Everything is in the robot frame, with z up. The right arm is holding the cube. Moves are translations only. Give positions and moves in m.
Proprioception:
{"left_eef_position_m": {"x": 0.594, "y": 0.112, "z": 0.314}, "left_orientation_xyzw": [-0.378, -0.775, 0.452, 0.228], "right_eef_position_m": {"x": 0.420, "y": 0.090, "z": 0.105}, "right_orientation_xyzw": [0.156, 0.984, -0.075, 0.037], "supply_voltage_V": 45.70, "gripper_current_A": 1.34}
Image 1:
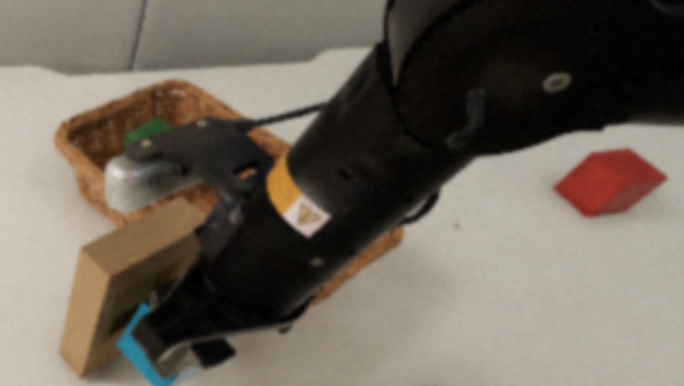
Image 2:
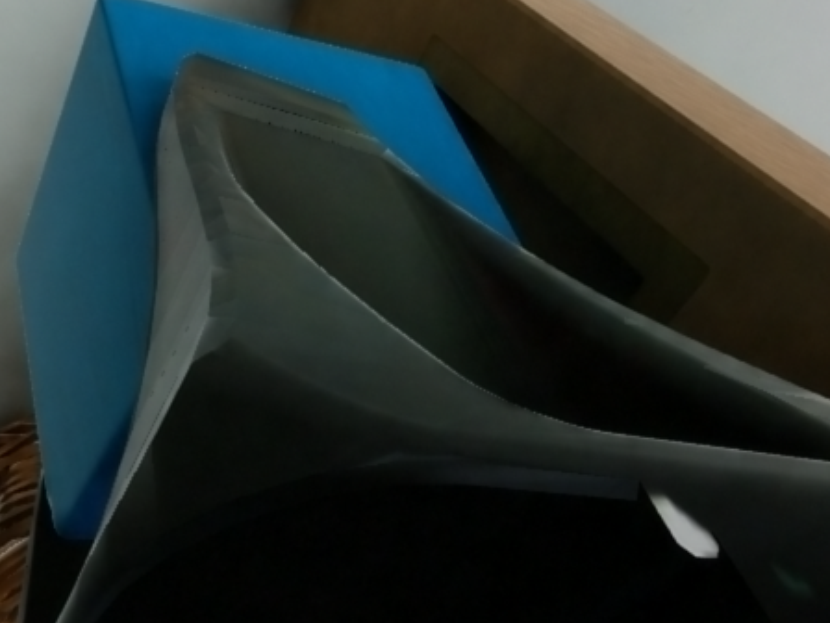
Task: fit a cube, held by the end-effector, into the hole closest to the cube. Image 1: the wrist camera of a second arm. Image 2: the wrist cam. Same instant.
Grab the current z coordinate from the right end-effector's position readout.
0.105 m
